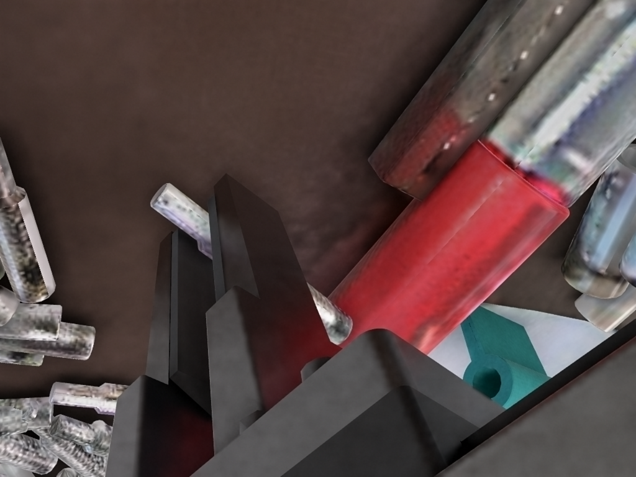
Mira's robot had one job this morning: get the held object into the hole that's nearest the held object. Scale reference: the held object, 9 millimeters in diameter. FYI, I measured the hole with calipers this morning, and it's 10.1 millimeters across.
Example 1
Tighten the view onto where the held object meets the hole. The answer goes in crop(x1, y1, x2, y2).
crop(270, 187, 560, 477)
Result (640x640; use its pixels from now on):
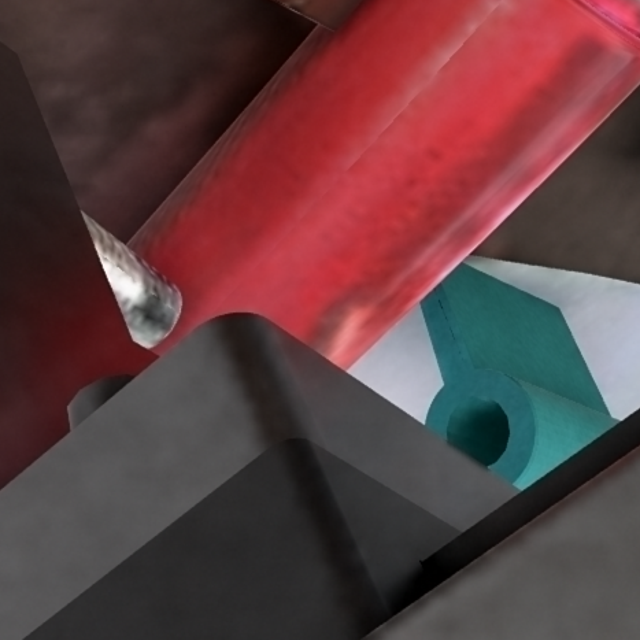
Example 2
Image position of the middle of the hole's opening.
(477, 431)
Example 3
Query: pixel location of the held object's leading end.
(154, 318)
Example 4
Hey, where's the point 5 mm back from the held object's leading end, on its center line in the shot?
(124, 295)
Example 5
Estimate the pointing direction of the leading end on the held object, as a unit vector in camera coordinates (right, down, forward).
[0.68, 0.58, 0.45]
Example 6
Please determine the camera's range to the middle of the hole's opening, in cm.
17.4 cm
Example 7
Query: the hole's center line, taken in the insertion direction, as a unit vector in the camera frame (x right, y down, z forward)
[0.75, 0.35, 0.55]
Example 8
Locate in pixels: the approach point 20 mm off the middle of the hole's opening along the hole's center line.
(388, 400)
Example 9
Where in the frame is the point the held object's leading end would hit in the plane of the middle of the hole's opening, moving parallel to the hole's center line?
(456, 423)
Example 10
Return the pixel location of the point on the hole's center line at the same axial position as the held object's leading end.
(173, 325)
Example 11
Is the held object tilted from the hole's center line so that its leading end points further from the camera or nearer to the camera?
nearer
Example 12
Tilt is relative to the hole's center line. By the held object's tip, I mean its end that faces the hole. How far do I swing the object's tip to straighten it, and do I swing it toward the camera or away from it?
4°, away from the camera
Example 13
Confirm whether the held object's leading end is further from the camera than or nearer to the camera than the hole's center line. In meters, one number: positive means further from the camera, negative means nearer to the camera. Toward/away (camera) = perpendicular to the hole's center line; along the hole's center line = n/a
0.0036
